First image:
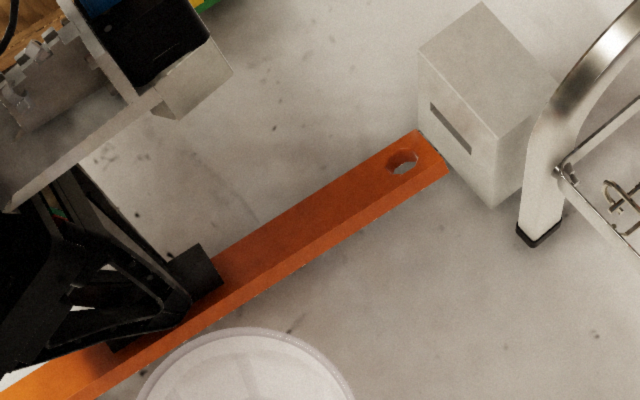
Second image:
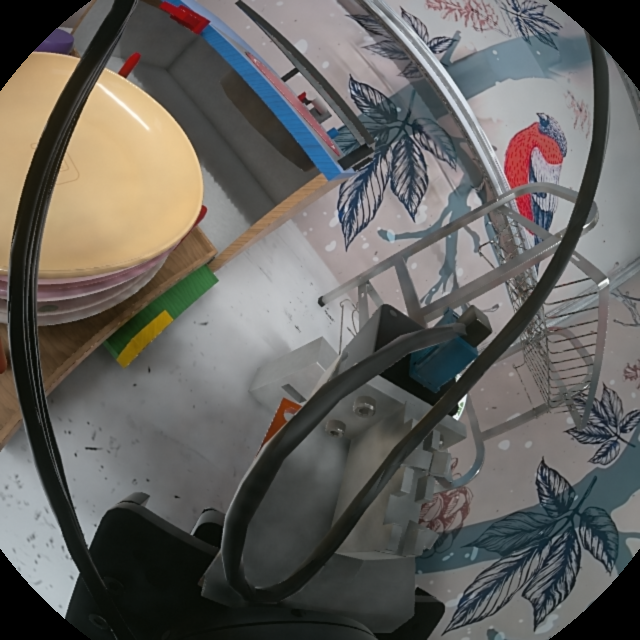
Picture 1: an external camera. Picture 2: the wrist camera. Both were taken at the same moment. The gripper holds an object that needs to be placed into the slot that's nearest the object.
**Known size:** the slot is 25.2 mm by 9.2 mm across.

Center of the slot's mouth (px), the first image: [450, 128]
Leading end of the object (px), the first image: [432, 150]
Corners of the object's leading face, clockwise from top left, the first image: [415, 127], [443, 158], [449, 172], [422, 141]
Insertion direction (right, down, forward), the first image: [0.78, -0.60, 0.16]
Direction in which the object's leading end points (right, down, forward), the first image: [0.84, -0.53, 0.08]
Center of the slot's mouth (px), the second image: [294, 393]
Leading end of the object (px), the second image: [295, 405]
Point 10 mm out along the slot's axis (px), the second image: [291, 402]
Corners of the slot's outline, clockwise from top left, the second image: [280, 386], [288, 383], [307, 400], [299, 403]
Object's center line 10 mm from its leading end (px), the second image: [291, 414]
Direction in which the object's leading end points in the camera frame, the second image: [0.24, -0.51, 0.83]
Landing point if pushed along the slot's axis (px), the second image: [297, 395]
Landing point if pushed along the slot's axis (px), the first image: [455, 132]
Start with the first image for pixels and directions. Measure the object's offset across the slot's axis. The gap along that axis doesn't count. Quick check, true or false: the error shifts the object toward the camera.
True
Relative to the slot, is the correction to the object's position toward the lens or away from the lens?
Away from the lens
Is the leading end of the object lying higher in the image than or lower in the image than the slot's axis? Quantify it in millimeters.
2 mm lower
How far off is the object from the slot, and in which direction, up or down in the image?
2 mm down
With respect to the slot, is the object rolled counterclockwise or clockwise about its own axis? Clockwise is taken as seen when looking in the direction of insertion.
Counterclockwise
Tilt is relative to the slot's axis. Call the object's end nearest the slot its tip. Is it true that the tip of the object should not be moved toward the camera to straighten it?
Yes
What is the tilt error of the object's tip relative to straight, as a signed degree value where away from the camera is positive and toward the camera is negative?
-5°
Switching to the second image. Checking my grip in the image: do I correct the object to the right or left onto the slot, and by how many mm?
Left, 3 mm
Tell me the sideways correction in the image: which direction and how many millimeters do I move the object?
Left, 3 mm
